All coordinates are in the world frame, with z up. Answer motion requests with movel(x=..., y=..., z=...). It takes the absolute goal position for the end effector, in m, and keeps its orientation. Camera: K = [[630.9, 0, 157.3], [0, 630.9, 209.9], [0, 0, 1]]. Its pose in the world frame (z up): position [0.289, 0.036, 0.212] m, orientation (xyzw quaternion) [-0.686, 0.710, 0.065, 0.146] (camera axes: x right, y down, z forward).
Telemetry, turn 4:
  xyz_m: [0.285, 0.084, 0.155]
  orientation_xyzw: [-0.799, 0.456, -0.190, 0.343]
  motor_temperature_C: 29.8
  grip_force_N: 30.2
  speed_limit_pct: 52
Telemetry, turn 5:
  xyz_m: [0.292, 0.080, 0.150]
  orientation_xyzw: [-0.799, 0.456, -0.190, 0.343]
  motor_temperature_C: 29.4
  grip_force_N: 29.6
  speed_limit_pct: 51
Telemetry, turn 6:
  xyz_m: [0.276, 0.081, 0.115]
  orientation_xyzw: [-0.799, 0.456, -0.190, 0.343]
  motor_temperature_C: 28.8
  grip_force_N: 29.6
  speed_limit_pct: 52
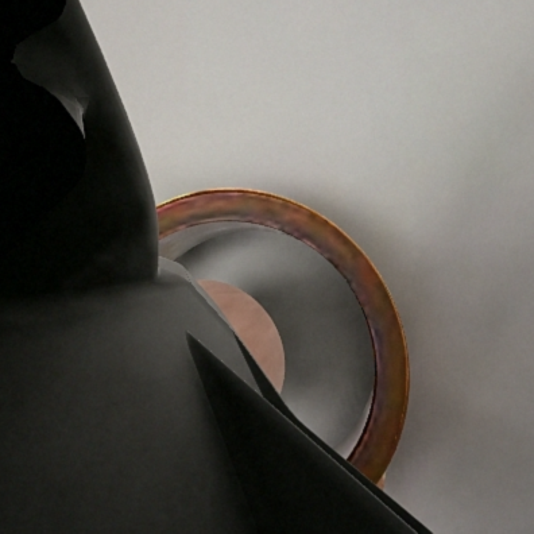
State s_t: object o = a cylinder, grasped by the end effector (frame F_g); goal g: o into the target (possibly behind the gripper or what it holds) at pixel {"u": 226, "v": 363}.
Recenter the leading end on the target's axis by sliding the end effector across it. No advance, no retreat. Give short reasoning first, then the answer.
Now at [0.276, 0.081, 0.115]
Move by [-0.001, -0.005, 0.000]
x: 0.276 - 0.001 = 0.275
y: 0.081 - 0.005 = 0.076
z: 0.115 + 0.000 = 0.115
Answer: movel(x=0.275, y=0.076, z=0.115)
